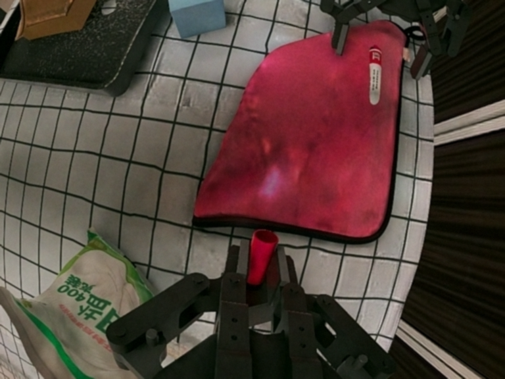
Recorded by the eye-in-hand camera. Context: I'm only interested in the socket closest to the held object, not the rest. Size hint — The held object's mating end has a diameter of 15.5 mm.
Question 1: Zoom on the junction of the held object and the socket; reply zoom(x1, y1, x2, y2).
zoom(210, 210, 310, 310)
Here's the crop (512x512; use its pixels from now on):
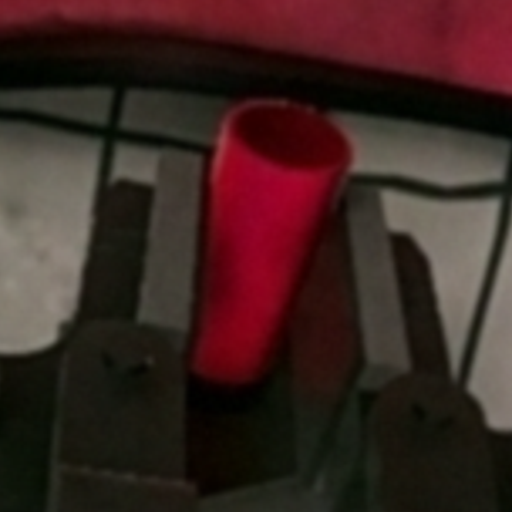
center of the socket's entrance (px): (218, 369)
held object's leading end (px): (221, 352)
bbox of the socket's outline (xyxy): [159, 326, 275, 414]
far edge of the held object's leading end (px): (232, 322)
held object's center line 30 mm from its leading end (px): (276, 180)
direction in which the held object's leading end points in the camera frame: [-0.23, 0.90, 0.36]
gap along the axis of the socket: 3 mm
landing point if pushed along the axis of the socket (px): (216, 367)
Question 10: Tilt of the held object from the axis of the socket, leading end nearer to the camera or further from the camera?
nearer
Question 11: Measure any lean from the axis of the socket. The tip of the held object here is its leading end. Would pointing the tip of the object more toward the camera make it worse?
Yes
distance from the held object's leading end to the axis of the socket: 0 mm
